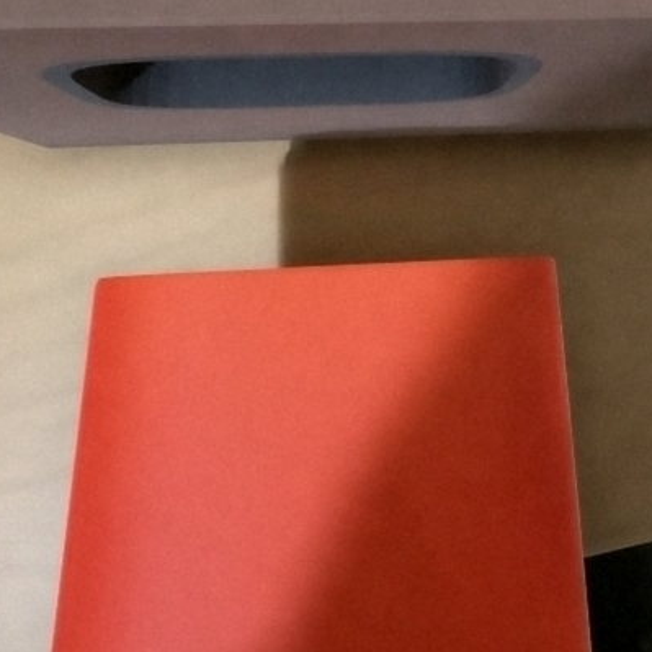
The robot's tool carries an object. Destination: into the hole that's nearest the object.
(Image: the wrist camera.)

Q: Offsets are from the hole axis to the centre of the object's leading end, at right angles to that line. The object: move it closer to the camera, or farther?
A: Farther

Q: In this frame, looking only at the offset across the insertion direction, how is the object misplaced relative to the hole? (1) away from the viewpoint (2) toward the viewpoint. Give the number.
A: 2

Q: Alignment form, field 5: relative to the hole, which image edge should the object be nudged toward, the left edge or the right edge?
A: Left edge

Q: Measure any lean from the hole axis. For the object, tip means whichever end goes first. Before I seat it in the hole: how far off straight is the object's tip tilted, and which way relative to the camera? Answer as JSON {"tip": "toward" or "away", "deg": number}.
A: {"tip": "away", "deg": 5}

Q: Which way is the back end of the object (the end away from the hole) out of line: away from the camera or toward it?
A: Toward it

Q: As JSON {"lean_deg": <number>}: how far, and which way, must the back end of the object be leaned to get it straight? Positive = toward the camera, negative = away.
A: {"lean_deg": -5}
